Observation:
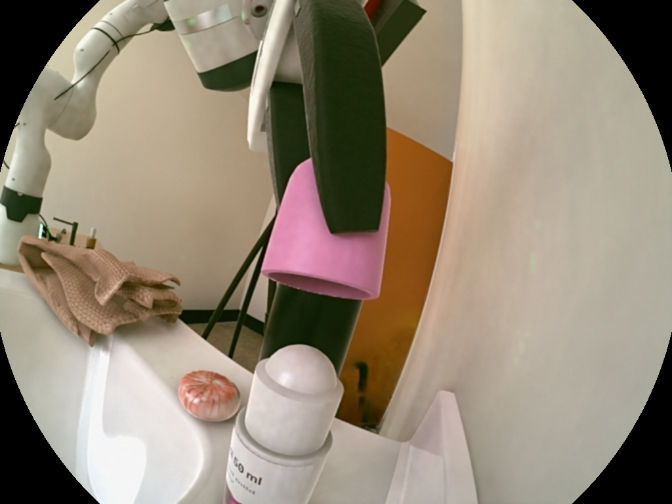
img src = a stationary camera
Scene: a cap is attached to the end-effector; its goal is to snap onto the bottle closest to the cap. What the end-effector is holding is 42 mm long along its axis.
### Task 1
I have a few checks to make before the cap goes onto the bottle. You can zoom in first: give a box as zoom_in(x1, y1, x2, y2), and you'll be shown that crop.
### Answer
zoom_in(180, 210, 380, 410)
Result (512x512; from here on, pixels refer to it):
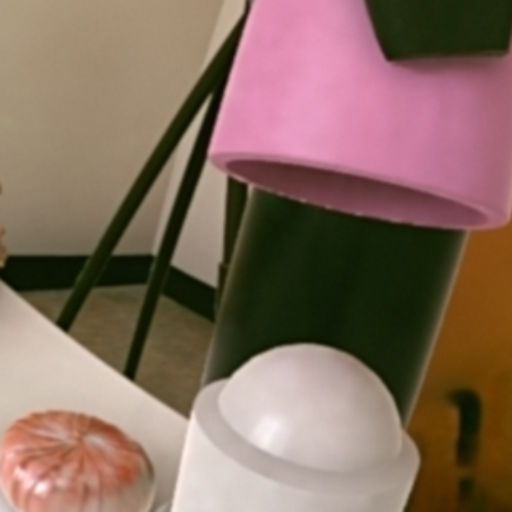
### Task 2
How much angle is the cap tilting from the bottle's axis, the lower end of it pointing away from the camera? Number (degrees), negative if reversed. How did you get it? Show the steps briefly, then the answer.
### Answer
If it were straight, the cap would be seen about 85° from end-on
It's seen about 98° from end-on
Its top leans 98 - 85 = 13° away from the camera, so its lower end points toward the camera
=> -13
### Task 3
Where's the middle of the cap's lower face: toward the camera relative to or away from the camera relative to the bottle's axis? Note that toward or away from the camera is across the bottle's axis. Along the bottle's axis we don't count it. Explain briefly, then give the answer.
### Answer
Lower end at x=356, y=198, bottle at x=329, y=354
Gap along the axis ≈ 20.5 mm
Pushed straight on, it lands at x=311, y=353
Its miss has a component of 3.7 px toward the camera
Scale that way ≈ 2.66 px/mm
Offset = 3.7 / 2.66 = 1.4 mm
=> Toward
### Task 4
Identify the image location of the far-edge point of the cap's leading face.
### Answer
x=355, y=214
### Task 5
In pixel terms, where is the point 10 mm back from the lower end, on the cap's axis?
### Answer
x=373, y=119
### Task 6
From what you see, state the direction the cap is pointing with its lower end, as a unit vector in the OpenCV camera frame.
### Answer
[-0.19, 0.94, -0.29]
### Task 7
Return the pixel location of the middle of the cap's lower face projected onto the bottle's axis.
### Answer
x=374, y=202
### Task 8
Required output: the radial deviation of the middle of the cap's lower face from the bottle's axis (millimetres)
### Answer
2.6 mm
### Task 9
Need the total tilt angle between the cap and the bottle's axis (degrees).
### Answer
13°
